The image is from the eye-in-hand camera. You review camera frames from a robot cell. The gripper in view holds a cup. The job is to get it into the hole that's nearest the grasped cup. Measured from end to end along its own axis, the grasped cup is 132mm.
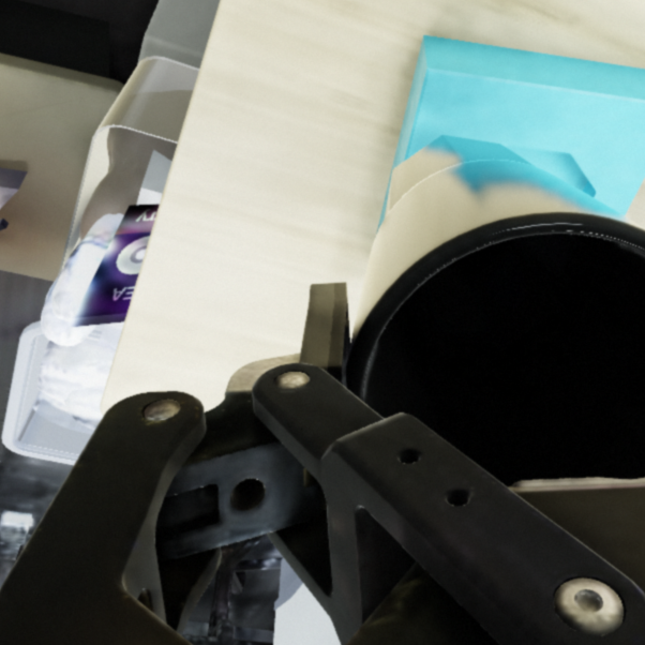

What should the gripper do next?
Swing the cup's tail end 6 degrees left and 25 degrees to the far side, pivoting on its leading end. Move the cup 22.2 mm right and 29.6 mm to the far side. Then push it straight in.

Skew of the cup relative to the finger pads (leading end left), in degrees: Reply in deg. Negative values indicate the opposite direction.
1

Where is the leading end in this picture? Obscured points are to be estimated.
(457, 207)

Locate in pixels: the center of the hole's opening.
(517, 205)

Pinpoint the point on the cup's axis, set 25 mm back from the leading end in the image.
(467, 230)

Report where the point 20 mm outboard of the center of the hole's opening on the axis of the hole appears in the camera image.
(525, 240)

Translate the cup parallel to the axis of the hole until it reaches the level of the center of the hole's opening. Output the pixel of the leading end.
(451, 159)
